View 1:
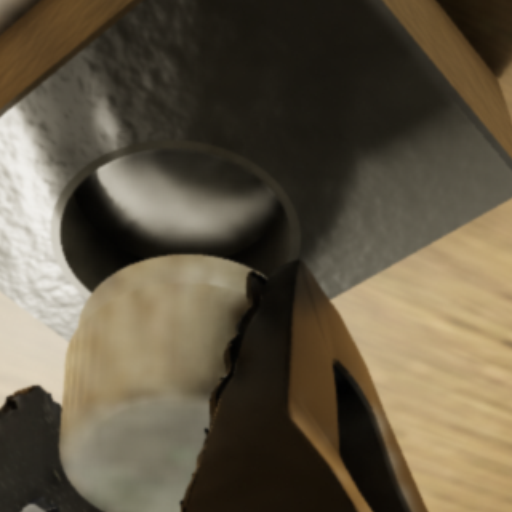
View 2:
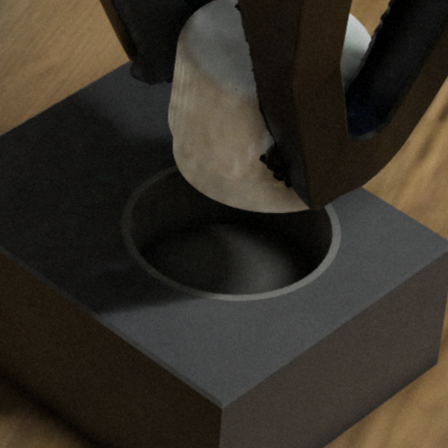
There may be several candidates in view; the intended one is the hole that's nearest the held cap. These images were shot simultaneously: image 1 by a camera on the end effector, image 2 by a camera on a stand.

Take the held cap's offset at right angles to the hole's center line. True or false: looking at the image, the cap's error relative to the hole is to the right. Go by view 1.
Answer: True

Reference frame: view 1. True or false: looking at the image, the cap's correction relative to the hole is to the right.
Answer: False

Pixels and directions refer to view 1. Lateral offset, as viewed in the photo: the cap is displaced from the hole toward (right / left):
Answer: Right

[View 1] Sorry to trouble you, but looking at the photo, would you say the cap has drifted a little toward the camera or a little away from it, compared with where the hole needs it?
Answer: away

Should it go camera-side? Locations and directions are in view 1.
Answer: Yes.

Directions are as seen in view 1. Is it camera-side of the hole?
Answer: No.
